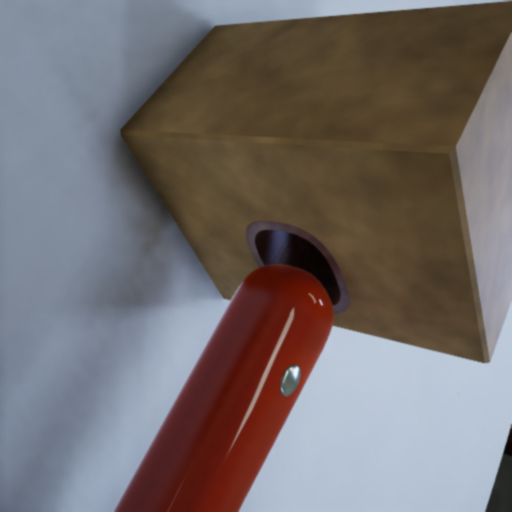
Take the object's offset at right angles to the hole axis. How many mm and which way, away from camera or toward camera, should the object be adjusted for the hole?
2.8 mm away from the camera.
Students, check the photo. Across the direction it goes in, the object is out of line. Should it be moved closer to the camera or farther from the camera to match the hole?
Farther
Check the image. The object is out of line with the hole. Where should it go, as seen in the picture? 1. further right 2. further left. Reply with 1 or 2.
2
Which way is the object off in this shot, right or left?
It's off to the right.
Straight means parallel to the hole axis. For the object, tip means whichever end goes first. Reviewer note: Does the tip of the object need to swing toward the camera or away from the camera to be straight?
The tip needs to swing 10° away from the camera.
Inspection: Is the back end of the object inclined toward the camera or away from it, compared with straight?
The back end is inclined 10° away from the camera.
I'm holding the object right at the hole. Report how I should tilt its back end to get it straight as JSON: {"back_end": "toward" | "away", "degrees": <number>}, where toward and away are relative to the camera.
{"back_end": "toward", "degrees": 10}
